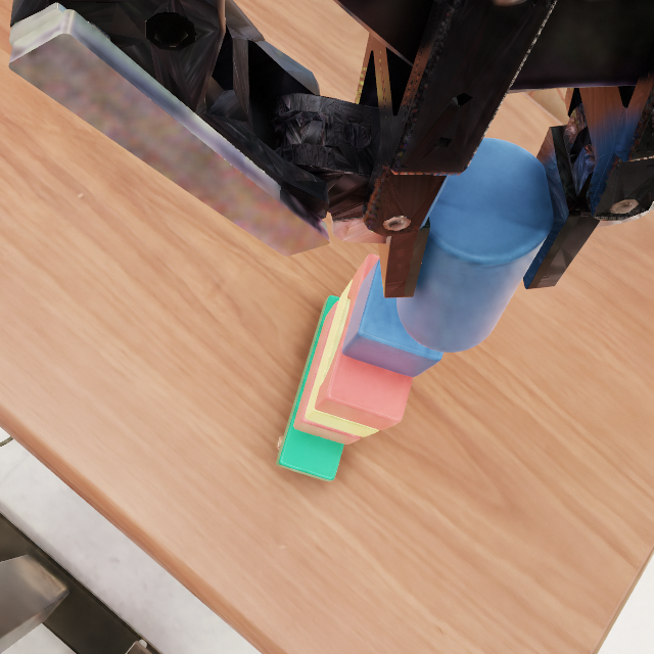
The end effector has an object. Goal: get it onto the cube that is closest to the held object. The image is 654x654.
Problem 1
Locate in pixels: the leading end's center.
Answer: (447, 304)
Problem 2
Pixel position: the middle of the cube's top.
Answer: (411, 307)
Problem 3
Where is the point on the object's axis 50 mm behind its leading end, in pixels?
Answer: (477, 222)
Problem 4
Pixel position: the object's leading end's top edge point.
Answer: (444, 257)
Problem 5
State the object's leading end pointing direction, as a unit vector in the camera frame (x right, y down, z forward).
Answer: [0.03, 0.33, 0.94]
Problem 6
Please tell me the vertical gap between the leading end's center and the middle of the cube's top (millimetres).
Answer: 27.2 mm
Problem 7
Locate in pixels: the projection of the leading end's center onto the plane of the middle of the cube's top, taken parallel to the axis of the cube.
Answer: (419, 328)
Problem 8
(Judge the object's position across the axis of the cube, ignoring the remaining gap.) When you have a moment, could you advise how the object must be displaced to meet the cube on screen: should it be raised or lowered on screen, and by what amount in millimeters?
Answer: Raised, 7.0 mm
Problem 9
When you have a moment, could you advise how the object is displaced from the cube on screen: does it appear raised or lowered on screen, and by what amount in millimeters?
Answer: Lowered, 7.0 mm
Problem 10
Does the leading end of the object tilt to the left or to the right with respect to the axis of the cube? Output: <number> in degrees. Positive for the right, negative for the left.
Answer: 12
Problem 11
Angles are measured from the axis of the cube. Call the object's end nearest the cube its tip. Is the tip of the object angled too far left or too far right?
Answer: Too far right
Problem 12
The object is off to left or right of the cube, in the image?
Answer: Right
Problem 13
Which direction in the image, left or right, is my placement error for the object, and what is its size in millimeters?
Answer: Right, 2.4 mm
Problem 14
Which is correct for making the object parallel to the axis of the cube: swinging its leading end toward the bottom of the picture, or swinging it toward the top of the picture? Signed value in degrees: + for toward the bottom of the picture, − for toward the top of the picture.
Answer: -4
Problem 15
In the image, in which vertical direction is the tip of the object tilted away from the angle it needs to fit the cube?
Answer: Down
